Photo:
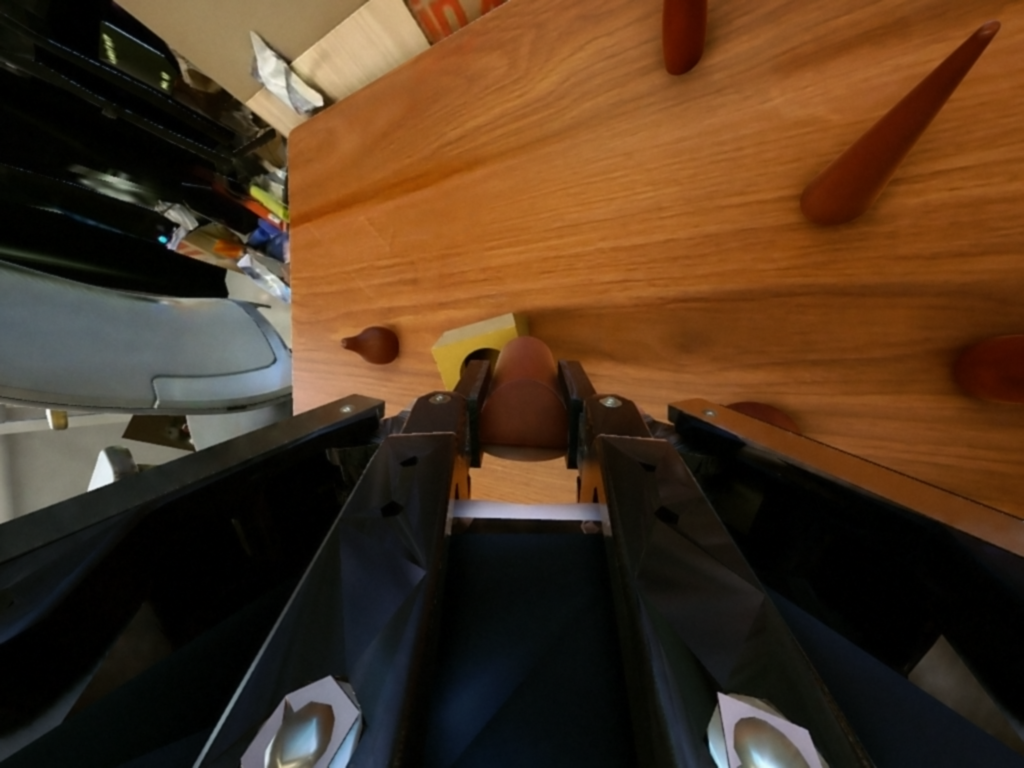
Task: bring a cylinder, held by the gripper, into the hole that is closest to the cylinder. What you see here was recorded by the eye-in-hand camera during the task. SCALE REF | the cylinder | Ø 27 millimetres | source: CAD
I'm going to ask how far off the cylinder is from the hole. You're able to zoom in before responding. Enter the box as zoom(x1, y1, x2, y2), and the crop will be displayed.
zoom(410, 240, 640, 470)
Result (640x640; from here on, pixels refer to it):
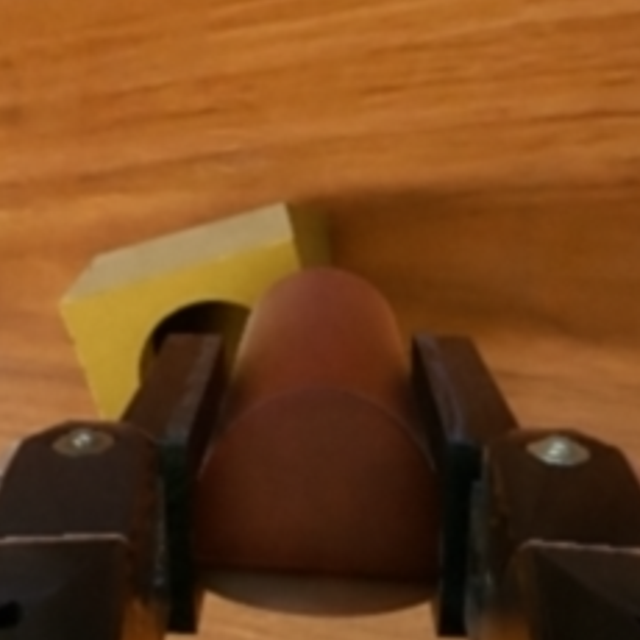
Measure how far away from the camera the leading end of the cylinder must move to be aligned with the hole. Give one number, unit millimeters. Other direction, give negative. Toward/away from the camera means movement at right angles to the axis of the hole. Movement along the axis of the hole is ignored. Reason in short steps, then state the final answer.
Leading end at (321, 342), hole at (215, 375)
Gap along the axis ≈ 2.1 mm
Pushed straight in, it lands at (320, 339)
Its miss has a component of 29.1 px nearer to the camera
Scale that way ≈ 5.29 px/mm
Offset = 29.1 / 5.29 = 5.5 mm
So: +5.5
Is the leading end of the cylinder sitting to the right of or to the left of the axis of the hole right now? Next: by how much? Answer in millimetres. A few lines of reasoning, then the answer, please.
Leading end at (321, 342), hole at (215, 375)
Gap along the axis ≈ 2.1 mm
Pushed straight in, it lands at (320, 339)
Its miss has a component of 106.9 px to the right
Scale that way ≈ 5.56 px/mm
Offset = 106.9 / 5.56 = 19.2 mm
So: 19.2 mm right
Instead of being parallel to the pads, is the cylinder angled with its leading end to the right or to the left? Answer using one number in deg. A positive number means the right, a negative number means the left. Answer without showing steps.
+1
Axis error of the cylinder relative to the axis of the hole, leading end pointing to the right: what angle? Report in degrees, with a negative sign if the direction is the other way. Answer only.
+5
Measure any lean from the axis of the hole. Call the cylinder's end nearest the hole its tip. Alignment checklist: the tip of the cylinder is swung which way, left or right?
right
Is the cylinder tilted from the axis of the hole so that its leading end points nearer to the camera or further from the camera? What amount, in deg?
1° further
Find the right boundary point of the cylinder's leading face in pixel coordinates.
(398, 339)
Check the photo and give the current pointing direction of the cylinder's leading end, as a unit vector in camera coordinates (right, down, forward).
[0.05, -0.35, 0.94]
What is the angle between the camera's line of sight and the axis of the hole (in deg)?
19
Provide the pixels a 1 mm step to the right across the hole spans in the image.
5.5
